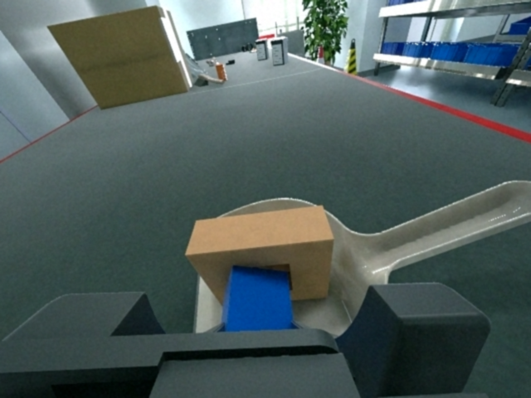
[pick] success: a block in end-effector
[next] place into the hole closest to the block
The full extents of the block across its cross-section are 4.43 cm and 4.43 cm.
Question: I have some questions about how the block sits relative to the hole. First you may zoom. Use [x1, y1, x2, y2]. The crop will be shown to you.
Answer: [180, 210, 320, 350]
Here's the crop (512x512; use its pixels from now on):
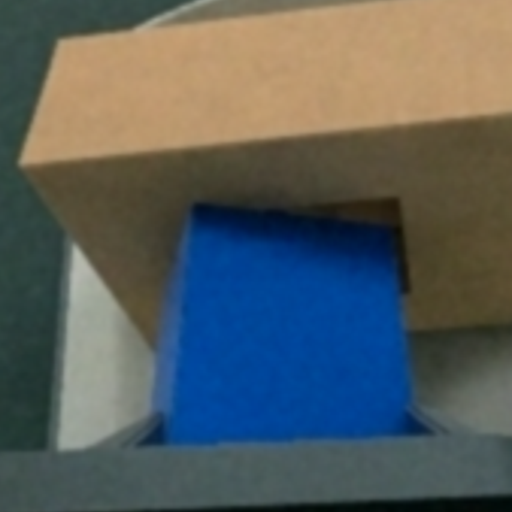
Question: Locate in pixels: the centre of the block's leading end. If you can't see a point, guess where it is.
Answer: [271, 263]
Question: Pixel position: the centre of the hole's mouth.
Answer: [309, 258]
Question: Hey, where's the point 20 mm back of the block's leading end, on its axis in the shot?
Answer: [270, 353]
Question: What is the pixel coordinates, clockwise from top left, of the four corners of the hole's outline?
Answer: [190, 217], [398, 196], [411, 293], [235, 308]
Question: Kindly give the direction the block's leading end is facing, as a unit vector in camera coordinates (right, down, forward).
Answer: [-0.03, -0.65, 0.76]
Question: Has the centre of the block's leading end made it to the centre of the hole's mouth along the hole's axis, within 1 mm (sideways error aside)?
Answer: yes
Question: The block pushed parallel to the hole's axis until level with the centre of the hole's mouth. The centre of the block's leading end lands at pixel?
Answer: [271, 259]
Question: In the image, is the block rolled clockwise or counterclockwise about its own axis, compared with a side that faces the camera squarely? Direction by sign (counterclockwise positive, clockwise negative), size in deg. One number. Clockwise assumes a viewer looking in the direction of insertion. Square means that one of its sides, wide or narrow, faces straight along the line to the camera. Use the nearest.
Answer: -13
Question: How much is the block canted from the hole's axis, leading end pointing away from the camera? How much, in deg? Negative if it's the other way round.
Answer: 0
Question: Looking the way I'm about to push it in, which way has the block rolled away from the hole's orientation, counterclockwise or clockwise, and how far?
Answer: Clockwise, 24°.
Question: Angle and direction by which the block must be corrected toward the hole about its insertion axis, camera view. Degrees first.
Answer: 24° counterclockwise
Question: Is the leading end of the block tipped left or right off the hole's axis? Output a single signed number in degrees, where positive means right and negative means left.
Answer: -1
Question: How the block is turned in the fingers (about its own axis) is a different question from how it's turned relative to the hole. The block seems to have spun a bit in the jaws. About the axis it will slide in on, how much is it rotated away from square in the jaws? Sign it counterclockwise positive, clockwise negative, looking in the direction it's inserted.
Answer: -14°
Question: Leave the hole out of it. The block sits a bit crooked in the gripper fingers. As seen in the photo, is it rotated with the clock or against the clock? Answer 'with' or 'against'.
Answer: with
